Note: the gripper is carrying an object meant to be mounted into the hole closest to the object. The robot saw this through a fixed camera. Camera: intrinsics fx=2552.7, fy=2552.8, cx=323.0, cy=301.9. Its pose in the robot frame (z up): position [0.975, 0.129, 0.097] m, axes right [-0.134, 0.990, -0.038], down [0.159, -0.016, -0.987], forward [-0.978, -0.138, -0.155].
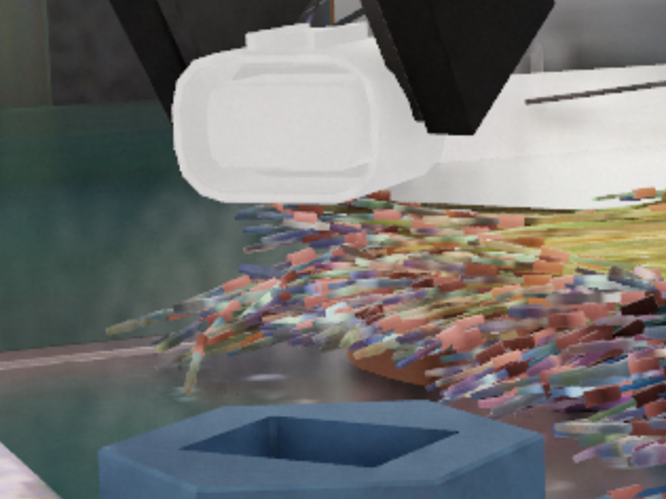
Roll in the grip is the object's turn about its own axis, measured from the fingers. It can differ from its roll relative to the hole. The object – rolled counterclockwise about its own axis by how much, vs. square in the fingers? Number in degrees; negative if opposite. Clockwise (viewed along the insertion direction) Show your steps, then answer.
Across its bottom, its midline runs from (235, 190) to (397, 192)
Square in the fingers, that would run from (241, 189) to (391, 194)
So it's rolled about 8° counterclockwise
Final answer: 8
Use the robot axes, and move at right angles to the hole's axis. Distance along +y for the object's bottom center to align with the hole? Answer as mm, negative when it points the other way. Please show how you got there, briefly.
Move right ≈ -0.6 mm, along [-0.14, 0.99, 0.00]
Move to the far side ≈ -2.4 mm, along [-0.99, -0.14, 0.00]
y: -0.6 × 0.99 + -2.4 × -0.14 = -0.3 mm
Final answer: -0.3
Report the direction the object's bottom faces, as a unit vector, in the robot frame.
[-0.02, 0.01, -1.00]
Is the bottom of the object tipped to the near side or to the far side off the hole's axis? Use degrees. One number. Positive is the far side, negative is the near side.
1
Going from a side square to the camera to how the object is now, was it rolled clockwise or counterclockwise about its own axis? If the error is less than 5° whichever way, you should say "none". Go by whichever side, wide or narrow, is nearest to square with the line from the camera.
clockwise
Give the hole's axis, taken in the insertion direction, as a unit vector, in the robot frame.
[0.00, 0.00, -1.00]
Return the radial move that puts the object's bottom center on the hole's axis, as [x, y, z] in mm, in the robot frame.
[2.5, -0.3, 0.0]
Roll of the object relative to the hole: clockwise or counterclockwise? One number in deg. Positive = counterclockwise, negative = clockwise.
7
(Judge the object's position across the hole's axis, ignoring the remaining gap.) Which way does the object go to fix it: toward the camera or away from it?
Toward the camera, 2.4 mm.
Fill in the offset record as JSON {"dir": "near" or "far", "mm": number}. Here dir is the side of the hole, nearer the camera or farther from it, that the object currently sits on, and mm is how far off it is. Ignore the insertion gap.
{"dir": "far", "mm": 2.4}
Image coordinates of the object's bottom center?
(315, 191)
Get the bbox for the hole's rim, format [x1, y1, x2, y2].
[176, 415, 461, 467]
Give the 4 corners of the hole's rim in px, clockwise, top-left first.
(176, 449), (271, 415), (461, 431), (374, 467)
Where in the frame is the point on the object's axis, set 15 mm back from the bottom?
(309, 78)
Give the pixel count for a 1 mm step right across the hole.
7.5
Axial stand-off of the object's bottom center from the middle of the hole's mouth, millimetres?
33.0 mm
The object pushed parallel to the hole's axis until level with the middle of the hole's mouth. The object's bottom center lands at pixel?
(324, 436)
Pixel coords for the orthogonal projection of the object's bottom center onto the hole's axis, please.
(310, 193)
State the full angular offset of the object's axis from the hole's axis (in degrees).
1
